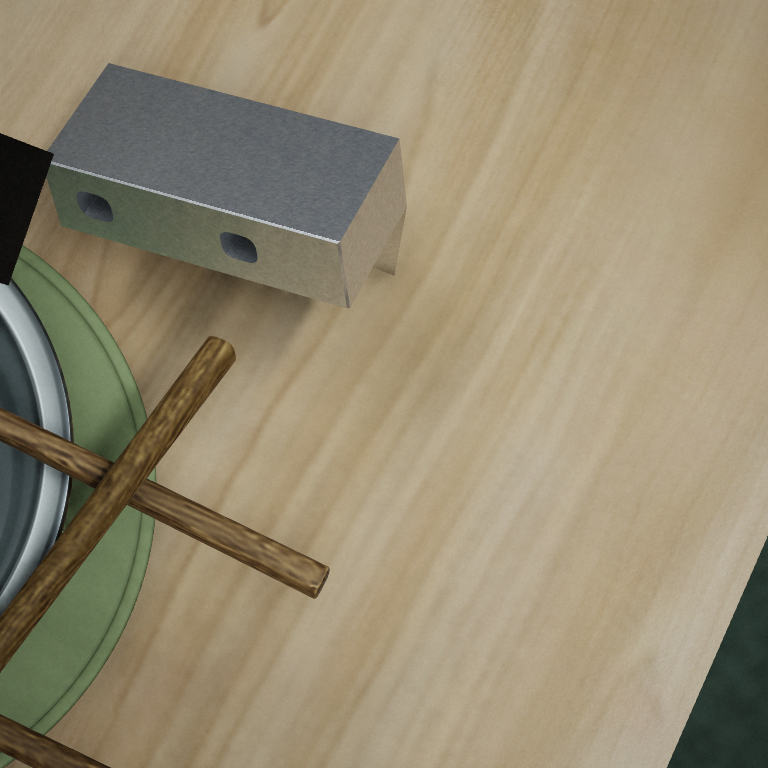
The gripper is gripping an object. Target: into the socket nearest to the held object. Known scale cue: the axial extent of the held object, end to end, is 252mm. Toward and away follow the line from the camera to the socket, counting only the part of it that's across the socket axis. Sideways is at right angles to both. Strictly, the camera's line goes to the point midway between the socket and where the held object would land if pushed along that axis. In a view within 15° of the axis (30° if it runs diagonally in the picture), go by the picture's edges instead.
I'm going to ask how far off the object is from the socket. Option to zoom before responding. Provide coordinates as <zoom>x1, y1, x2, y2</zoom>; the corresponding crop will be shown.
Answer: <zoom>80, 190, 350, 460</zoom>
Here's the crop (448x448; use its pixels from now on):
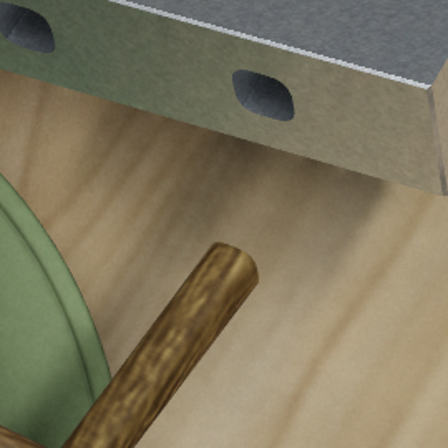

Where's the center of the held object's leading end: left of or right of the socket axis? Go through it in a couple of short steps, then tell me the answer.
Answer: Leading end at (237, 260), socket at (263, 95)
Gap along the axis ≈ 25.9 mm
Pushed straight in, it lands at (319, 122)
Its miss has a component of 62.1 px right
Scale that way ≈ 7.21 px/mm
Offset = 62.1 / 7.21 = 8.6 mm
So: right

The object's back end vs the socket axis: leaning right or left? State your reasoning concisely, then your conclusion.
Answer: Leading end at (237, 260)
30 mm back along its center line: (115, 422)
If it were straight, that would be at (137, 429)
The difference has a component of 21.6 px left
At about 7.65 px/mm, that's 21.6 / 7.65 = 2.8 mm
Its back end leans asin(2.8 / 30) = 5° that way, so its leading end points right
So: left

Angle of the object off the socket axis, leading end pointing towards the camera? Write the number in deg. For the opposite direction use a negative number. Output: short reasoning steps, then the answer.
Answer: If it were straight, the object would be seen about 59° from end-on
It's seen about 63° from end-on
Its back end leans 63 - 59 = 4° farther from the camera, so its leading end points closer to the camera
So: 4

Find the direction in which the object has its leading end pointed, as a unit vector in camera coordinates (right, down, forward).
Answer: [0.50, -0.72, 0.49]

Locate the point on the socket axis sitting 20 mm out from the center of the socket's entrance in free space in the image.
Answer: (199, 200)
